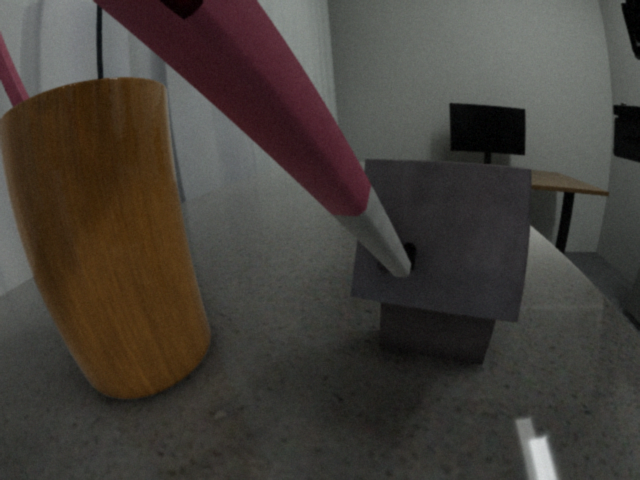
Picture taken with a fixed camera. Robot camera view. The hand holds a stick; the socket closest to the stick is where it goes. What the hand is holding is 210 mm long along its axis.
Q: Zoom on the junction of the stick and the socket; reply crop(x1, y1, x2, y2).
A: crop(350, 200, 460, 310)
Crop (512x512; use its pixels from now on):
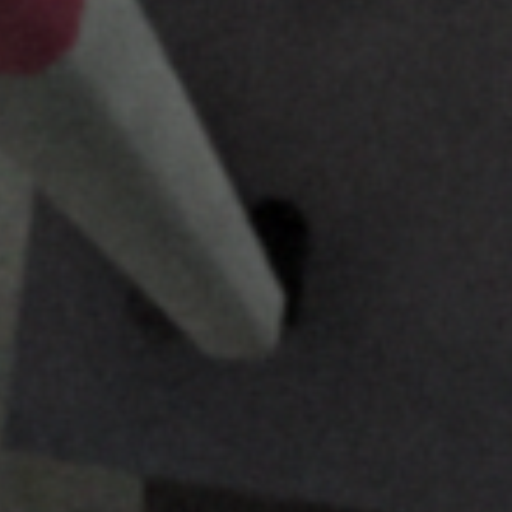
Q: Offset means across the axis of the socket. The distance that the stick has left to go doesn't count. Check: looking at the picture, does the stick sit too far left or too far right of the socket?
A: Too far right
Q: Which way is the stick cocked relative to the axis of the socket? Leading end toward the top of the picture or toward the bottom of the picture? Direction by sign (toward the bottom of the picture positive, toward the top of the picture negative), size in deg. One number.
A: 16
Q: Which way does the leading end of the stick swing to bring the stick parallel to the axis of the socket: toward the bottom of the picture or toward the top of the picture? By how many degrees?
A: 16° up
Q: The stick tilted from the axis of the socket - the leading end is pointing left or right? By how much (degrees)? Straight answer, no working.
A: 1° left
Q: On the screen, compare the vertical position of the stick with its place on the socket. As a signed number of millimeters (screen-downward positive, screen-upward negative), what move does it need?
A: -2.7 mm
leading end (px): (242, 320)
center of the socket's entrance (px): (216, 268)
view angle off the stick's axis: 17°
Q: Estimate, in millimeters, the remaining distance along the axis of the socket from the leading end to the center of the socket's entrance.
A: Hard to tell when looking along the axis: probably 4 to 15 mm. A look from the side would help.
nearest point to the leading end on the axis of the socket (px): (173, 270)
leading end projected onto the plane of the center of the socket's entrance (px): (276, 312)
